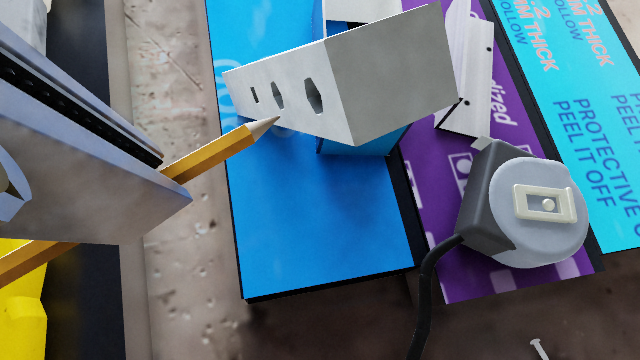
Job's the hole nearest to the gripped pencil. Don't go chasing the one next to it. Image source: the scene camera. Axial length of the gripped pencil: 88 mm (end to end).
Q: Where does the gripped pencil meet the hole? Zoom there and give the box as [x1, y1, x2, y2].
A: [170, 50, 310, 190]
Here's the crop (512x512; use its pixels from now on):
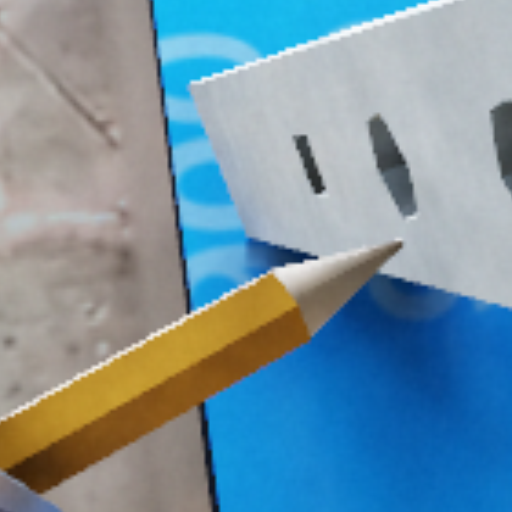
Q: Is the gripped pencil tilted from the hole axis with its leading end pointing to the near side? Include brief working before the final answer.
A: If it were straight, the gripped pencil would be seen about 76° from end-on
It's seen about 72° from end-on
Its tail end leans 76 - 72 = 4° to the near side, so its leading end points to the far side
Answer: no
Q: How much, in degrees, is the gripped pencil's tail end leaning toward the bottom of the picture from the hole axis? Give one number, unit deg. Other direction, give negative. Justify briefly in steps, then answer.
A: Leading end at (402, 242)
30 mm back along its center line: (101, 411)
If it were straight, that would be at (77, 368)
The difference has a component of 47.8 px toward the bottom of the picture
At about 12.22 px/mm, that's 47.8 / 12.22 = 3.9 mm
Its tail end leans asin(3.9 / 30) = 7° that way, so its leading end points toward the top of the picture
Answer: +7
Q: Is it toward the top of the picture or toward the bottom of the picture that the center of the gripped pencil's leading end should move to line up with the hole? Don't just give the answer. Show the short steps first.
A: Leading end at (402, 242), hole at (392, 168)
Gap along the axis ≈ 1.5 mm
Pushed straight in, it lands at (418, 236)
Its miss has a component of 72.6 px toward the bottom of the picture
Scale that way ≈ 11.48 px/mm
Offset = 72.6 / 11.48 = 6.3 mm
Answer: up
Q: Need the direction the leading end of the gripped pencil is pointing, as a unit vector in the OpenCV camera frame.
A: [0.80, -0.52, 0.31]
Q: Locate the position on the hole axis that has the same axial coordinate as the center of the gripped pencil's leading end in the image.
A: (376, 174)
